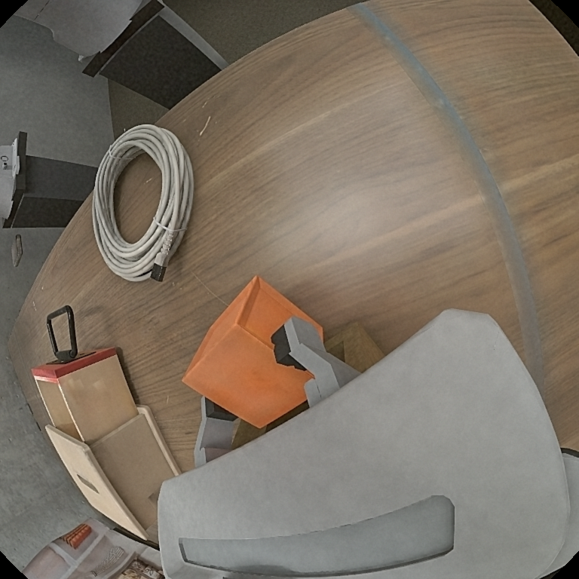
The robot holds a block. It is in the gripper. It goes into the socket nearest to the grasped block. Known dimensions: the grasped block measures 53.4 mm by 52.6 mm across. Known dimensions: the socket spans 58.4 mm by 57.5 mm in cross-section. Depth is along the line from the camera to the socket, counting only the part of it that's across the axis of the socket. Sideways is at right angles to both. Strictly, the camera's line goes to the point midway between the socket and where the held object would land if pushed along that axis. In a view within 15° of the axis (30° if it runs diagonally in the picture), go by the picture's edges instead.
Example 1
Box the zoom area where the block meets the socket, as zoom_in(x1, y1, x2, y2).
zoom_in(140, 210, 380, 450)
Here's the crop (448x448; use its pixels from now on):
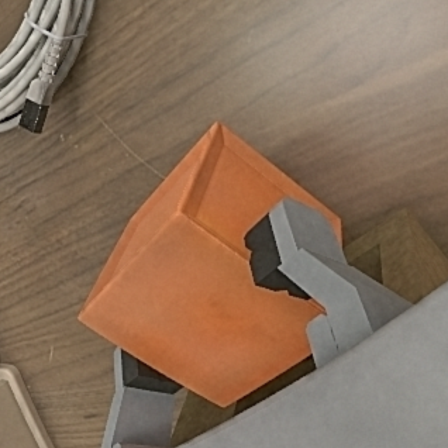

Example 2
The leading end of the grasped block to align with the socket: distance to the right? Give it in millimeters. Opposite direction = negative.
0.2

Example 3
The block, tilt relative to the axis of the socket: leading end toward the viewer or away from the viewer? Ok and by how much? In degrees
away, 1°

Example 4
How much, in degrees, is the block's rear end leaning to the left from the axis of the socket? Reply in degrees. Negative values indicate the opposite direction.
9

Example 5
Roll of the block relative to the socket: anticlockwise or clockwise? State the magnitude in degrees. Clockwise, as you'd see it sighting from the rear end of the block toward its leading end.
clockwise, 1°

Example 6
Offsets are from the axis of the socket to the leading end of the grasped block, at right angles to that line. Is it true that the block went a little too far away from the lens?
Yes

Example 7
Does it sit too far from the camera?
Yes.
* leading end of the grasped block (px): (285, 312)
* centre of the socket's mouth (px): (309, 334)
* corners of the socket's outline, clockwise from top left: (258, 317), (379, 242), (388, 358), (229, 431)
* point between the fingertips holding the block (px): (206, 285)
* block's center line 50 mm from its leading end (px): (158, 223)
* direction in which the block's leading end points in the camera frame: [0.75, 0.62, 0.24]
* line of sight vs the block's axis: 64°
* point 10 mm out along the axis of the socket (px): (289, 315)

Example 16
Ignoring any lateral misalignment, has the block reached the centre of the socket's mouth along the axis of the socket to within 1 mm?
no
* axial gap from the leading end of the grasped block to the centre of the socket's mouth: 10.6 mm
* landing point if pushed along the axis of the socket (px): (306, 332)
